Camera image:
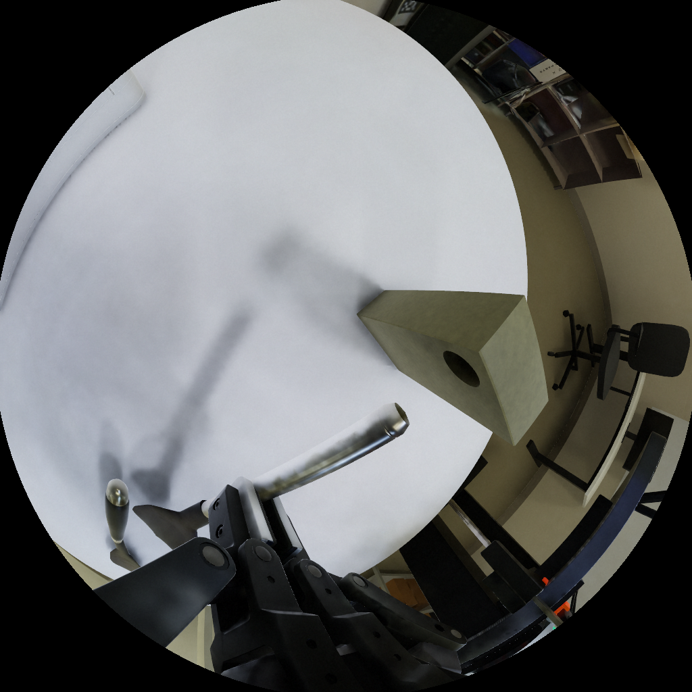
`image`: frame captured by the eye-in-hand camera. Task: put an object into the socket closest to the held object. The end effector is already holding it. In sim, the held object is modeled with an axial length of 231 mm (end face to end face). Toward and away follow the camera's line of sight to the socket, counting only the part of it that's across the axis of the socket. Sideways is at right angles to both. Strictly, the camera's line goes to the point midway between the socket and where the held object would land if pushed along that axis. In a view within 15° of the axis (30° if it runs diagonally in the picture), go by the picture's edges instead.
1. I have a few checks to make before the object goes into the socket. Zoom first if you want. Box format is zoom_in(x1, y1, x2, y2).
zoom_in(280, 260, 490, 470)
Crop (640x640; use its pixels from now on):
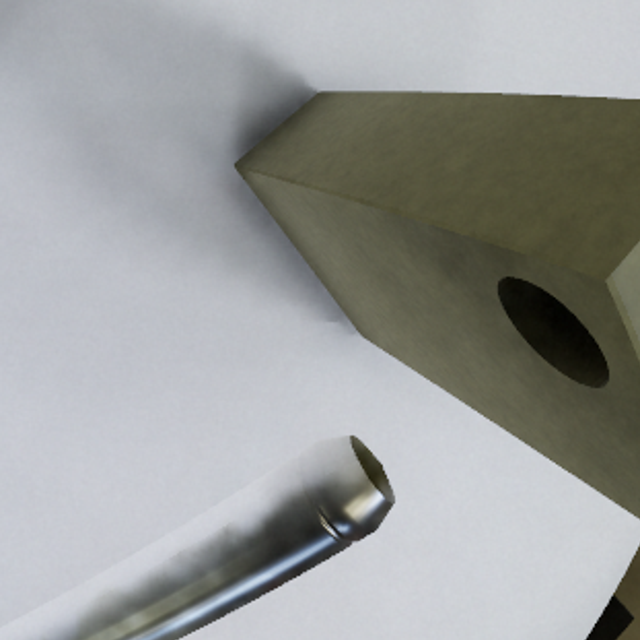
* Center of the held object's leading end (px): (381, 462)
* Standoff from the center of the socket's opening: 21.7 mm

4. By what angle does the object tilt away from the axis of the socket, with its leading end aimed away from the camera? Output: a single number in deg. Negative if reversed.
-12

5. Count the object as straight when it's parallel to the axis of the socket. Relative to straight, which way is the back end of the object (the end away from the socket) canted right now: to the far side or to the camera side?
Far side
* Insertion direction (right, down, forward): [0.75, -0.65, 0.07]

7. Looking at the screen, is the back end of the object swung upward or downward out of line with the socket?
upward

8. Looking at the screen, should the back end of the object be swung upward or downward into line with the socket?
downward
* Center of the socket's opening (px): (551, 333)
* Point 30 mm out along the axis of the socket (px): (337, 540)
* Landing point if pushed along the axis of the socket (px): (533, 313)
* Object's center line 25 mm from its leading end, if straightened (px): (187, 626)
